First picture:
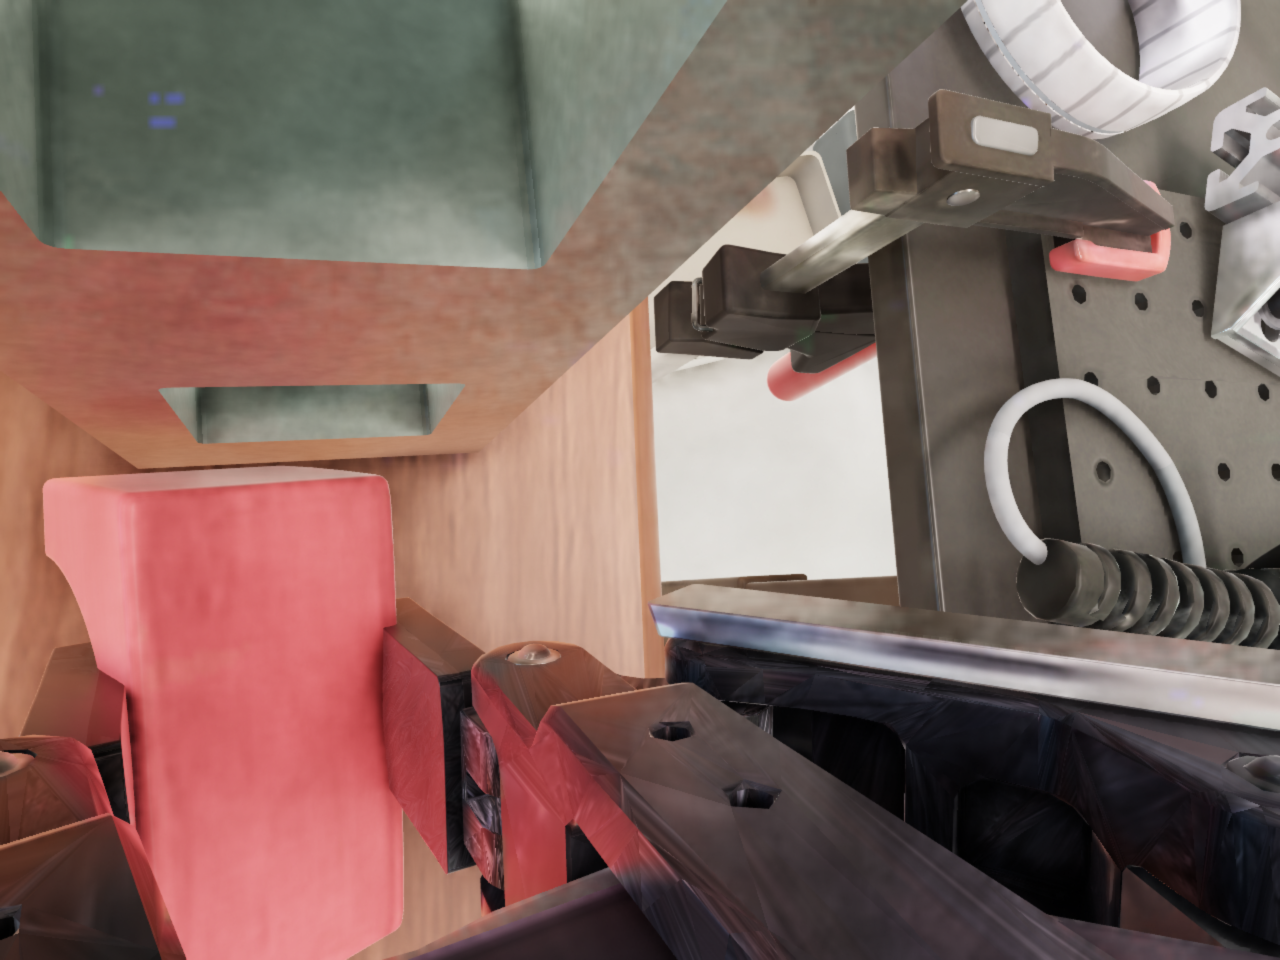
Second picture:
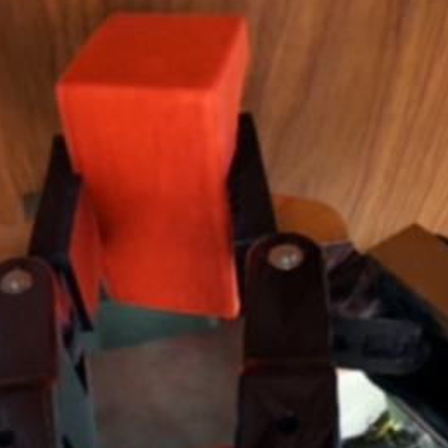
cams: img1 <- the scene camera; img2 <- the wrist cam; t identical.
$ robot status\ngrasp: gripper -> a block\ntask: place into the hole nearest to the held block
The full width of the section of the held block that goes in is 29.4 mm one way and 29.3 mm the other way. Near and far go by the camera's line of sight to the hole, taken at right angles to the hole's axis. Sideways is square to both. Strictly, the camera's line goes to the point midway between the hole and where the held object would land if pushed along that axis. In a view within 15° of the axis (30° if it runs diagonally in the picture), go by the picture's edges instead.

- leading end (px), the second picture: x=188, y=266
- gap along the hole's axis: 7.4 mm
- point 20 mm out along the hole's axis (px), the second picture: x=128, y=242
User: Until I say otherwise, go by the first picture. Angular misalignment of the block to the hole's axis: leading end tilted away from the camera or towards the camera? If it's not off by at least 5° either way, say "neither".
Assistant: towards
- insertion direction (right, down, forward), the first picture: [-0.11, -0.99, 0.11]
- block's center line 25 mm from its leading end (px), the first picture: x=229, y=675
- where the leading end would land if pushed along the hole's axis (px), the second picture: x=190, y=280
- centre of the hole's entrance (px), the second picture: x=139, y=283
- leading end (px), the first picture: x=218, y=474
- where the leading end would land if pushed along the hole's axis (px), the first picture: x=215, y=414
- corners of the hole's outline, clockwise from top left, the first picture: x=154, y=387, x=466, y=383, x=431, y=435, x=198, y=444
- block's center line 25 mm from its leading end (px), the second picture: x=176, y=188
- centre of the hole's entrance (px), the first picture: x=321, y=416
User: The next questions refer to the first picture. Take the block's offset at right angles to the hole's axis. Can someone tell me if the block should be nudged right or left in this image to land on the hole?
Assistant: It should be nudged right.
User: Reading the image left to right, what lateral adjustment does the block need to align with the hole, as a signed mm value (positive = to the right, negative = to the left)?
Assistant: +12.1 mm
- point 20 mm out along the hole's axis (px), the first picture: x=332, y=569
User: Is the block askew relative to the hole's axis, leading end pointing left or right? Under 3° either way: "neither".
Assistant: neither
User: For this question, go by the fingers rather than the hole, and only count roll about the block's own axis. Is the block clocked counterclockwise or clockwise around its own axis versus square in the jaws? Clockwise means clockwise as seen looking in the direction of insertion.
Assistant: clockwise
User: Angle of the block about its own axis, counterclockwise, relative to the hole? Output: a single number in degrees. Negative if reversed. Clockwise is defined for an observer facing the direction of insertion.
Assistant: -27
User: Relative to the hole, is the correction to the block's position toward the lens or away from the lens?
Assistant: Away from the lens
